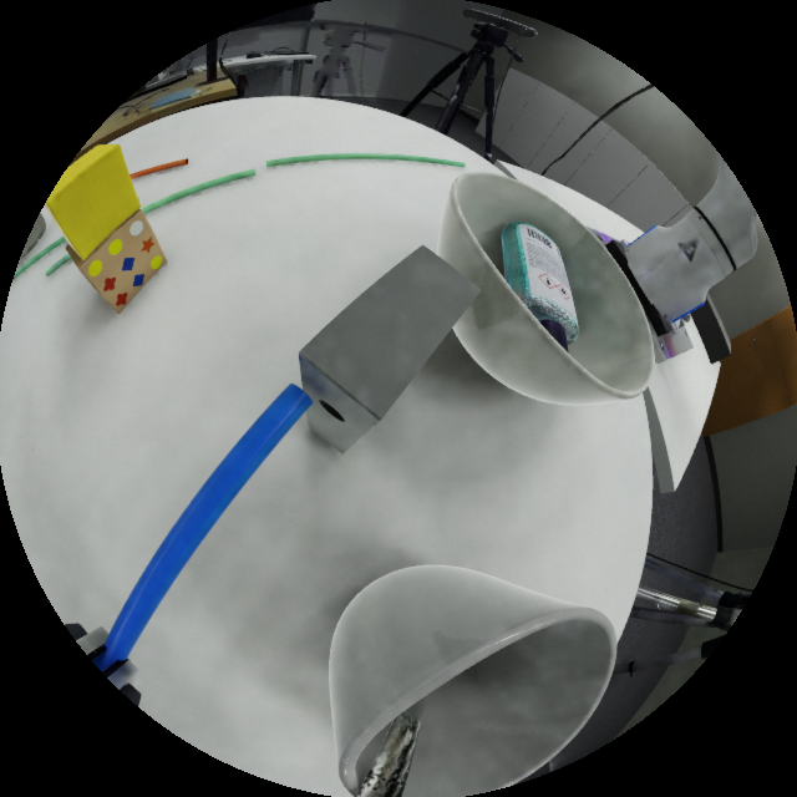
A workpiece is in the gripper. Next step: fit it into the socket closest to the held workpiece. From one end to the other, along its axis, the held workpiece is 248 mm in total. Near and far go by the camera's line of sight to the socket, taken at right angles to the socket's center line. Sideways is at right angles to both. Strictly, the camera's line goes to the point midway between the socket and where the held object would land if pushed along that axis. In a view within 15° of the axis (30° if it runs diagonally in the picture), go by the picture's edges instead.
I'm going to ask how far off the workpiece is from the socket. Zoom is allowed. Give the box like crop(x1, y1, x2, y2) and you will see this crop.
crop(200, 270, 410, 480)
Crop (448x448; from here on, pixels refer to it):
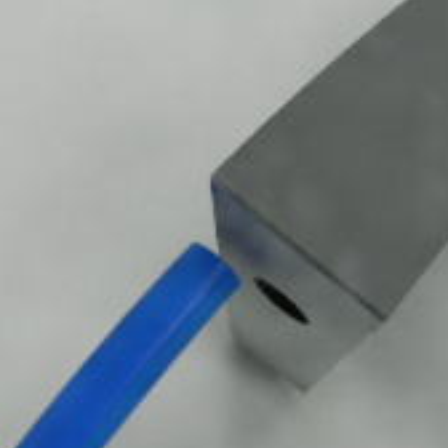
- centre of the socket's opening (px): (281,301)
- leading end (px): (216,263)
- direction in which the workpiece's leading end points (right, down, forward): [0.55, -0.71, 0.44]
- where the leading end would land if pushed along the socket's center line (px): (233,244)
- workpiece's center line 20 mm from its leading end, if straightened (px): (109,388)
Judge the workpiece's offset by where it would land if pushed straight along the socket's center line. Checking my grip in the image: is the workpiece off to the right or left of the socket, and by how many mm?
Left, 9.5 mm
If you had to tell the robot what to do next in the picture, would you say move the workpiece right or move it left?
I'd say move it right.
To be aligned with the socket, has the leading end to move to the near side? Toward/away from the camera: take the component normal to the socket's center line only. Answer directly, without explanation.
no
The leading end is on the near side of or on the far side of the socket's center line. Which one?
near side
